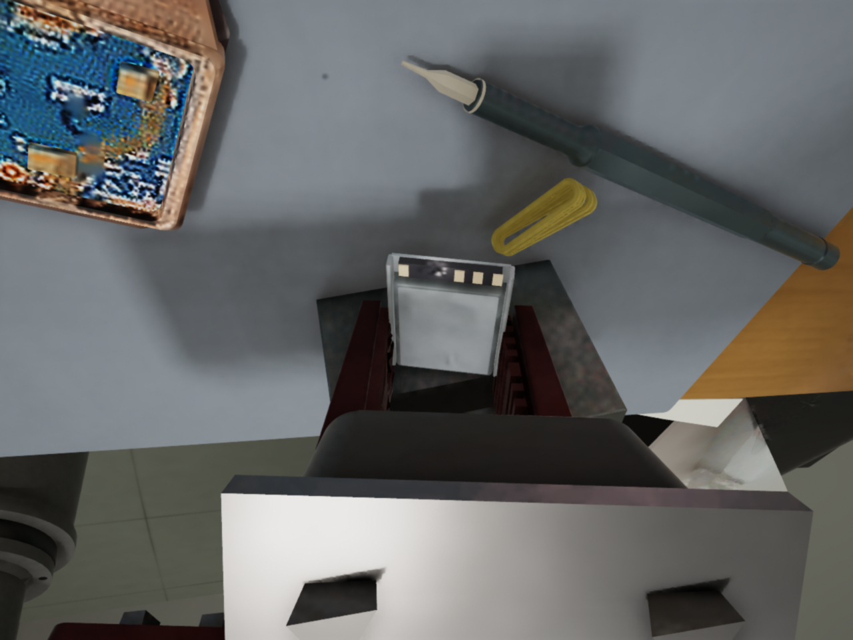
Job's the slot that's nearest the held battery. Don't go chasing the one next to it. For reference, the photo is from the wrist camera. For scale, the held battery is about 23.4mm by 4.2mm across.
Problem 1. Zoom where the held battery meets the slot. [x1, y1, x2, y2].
[300, 220, 580, 500]
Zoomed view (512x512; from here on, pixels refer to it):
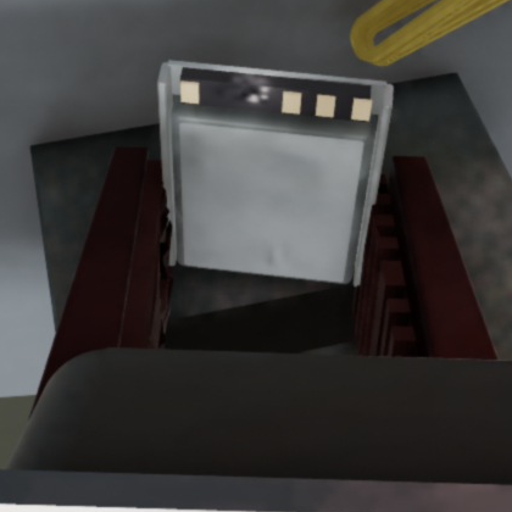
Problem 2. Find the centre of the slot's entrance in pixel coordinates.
[264, 329]
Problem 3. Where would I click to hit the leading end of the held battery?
[264, 268]
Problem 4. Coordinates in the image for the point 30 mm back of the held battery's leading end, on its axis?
[274, 90]
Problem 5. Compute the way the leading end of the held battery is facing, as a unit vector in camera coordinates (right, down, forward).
[-0.01, 0.65, 0.76]
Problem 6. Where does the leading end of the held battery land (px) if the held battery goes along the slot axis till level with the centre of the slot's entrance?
[264, 304]
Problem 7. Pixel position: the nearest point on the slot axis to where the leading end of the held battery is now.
[264, 294]
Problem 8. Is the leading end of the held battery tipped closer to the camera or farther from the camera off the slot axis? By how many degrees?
Closer, 0.1 deg
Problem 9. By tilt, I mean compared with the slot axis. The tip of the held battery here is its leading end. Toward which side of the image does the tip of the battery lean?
Left
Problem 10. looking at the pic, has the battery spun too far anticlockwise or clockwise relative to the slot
clockwise
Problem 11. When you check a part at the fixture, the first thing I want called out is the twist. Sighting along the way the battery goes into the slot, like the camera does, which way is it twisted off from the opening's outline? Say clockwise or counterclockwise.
clockwise
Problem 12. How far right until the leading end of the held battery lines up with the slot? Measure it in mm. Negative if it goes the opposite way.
0
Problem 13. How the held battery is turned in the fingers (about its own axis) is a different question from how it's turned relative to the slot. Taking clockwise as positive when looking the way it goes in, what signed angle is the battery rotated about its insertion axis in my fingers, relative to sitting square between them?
6.2°
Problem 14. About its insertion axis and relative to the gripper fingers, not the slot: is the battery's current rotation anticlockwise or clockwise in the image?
clockwise
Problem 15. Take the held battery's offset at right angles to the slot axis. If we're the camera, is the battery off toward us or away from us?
away from us
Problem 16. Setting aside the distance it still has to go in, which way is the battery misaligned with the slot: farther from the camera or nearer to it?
Farther
